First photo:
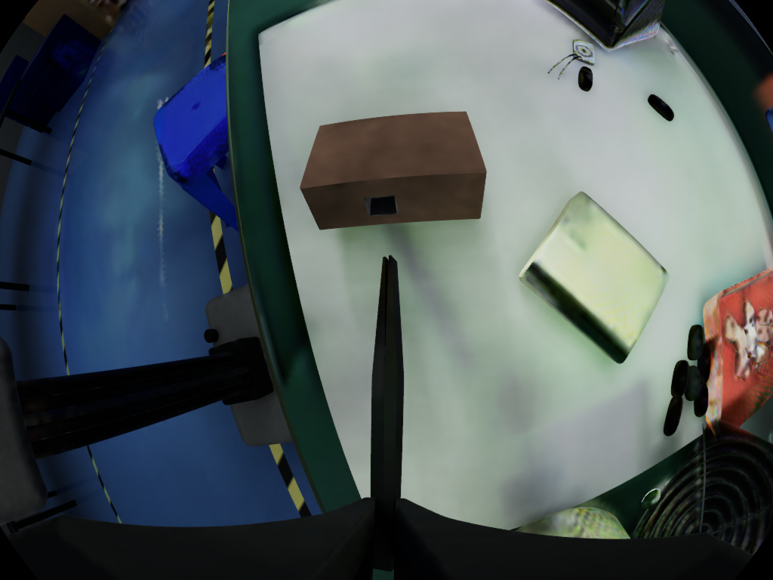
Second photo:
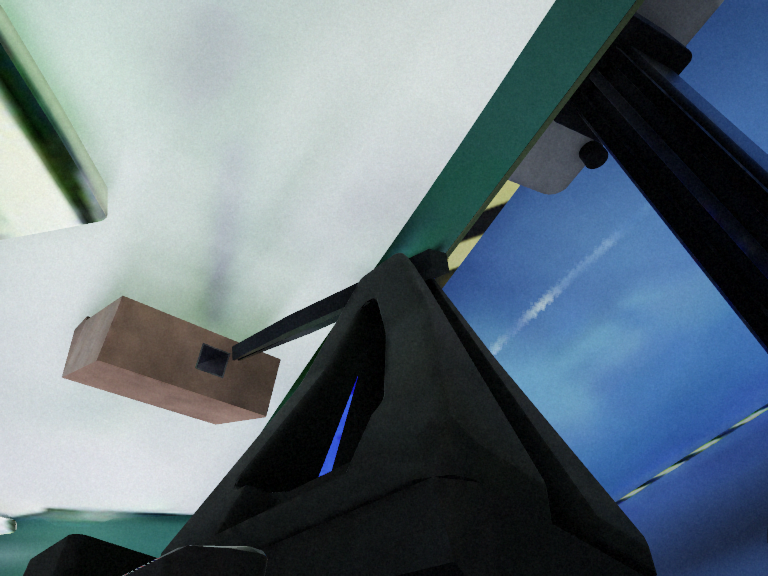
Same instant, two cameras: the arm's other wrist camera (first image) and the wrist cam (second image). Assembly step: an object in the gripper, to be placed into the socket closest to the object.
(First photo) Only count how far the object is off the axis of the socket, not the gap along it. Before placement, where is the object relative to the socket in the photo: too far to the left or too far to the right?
It's too far to the right.

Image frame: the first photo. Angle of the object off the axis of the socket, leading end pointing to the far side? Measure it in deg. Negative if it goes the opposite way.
-5

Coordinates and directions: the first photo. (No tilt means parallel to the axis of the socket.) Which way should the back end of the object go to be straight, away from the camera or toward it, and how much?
Toward the camera, 5 degrees.

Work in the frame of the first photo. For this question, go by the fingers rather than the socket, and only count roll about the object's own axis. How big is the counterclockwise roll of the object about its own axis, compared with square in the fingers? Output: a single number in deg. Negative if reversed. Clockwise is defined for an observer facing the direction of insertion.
25

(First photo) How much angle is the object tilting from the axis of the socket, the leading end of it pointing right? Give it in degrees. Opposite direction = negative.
0

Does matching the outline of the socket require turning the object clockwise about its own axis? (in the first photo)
yes

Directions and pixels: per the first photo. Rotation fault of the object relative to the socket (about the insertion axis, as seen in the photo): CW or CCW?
CCW

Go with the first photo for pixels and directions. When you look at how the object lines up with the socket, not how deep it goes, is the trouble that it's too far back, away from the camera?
No
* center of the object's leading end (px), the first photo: (390, 259)
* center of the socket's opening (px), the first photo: (381, 206)
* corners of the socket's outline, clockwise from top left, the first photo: (365, 198), (394, 196), (396, 213), (369, 215)
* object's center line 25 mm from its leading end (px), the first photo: (388, 336)
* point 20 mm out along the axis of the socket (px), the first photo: (379, 248)
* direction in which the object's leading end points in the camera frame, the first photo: [0.02, -0.91, 0.41]
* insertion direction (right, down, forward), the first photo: [0.02, -0.87, 0.49]
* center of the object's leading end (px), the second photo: (235, 353)
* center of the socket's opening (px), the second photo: (213, 360)
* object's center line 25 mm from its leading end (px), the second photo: (277, 334)
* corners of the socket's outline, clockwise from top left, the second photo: (204, 344), (228, 354), (222, 376), (196, 367)
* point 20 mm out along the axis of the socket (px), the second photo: (238, 352)
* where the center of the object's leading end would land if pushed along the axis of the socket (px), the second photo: (200, 365)
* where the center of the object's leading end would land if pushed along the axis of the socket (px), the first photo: (391, 199)
